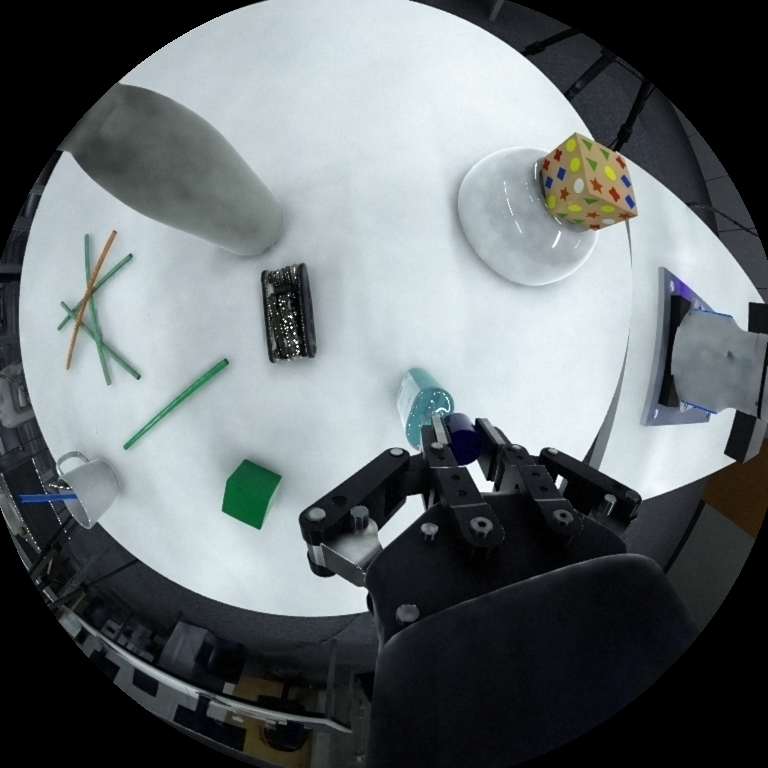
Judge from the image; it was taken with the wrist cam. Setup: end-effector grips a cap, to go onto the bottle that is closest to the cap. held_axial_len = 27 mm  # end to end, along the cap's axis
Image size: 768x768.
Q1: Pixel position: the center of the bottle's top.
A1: [431, 422]

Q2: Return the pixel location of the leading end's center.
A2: [455, 428]

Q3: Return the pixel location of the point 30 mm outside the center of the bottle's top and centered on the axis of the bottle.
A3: [440, 440]

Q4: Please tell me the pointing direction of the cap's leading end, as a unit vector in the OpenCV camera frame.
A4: [0.09, -0.27, 0.96]

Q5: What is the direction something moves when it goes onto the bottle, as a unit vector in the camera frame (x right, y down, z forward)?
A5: [-0.03, -0.22, 0.97]

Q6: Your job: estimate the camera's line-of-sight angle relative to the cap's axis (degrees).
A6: 26 degrees

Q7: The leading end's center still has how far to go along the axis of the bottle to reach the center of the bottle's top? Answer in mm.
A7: 20.3 mm

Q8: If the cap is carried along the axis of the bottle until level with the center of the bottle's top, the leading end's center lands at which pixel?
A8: [448, 417]

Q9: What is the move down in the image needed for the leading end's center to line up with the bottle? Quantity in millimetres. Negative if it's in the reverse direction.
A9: 3.3

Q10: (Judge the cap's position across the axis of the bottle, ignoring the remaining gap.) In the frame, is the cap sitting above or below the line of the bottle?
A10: Above

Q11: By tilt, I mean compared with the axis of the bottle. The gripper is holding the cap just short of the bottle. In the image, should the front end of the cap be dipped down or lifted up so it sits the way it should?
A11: down

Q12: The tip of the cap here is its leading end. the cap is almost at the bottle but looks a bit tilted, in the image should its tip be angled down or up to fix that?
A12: its tip should be angled down.
